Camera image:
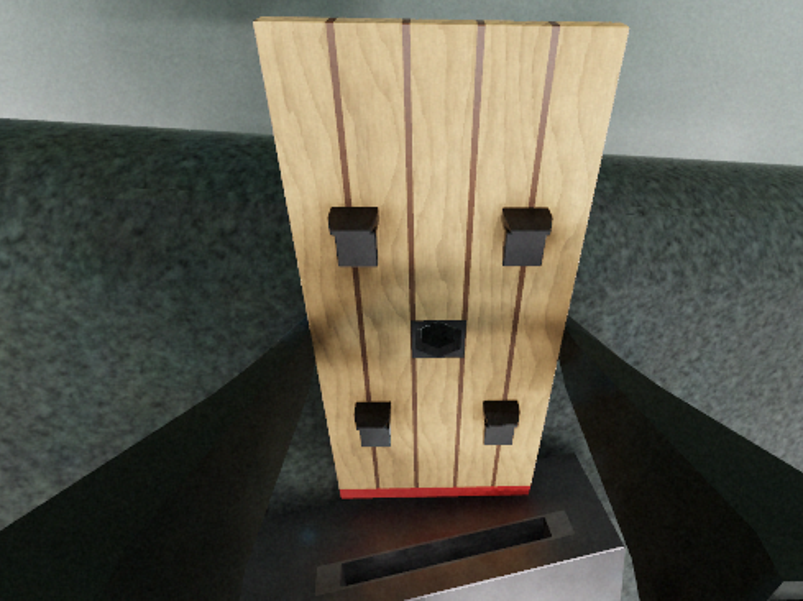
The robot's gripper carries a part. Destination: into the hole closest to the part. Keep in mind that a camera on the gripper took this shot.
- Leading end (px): (435, 490)
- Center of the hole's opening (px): (447, 550)
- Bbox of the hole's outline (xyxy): [340, 516, 552, 587]
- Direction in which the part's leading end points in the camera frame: [-0.02, 0.85, 0.52]
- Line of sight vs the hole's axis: 34 degrees
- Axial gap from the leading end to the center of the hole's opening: 6 mm
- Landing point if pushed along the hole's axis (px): (436, 500)
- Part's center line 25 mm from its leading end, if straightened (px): (430, 442)
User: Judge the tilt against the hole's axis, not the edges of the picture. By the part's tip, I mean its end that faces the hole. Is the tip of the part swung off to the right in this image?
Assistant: No.
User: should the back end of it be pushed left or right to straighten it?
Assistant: left
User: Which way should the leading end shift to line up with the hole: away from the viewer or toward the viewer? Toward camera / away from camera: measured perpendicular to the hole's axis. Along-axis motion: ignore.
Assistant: Toward
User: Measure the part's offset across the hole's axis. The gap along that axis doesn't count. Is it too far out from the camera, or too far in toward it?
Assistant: Too far out from the camera, 20 mm.
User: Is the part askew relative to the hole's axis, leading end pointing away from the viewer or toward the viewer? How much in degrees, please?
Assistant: 12 degrees away
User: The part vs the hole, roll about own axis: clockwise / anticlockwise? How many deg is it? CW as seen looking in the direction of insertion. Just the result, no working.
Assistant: 9 degrees clockwise
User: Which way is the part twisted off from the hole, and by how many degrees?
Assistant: Clockwise, 9°
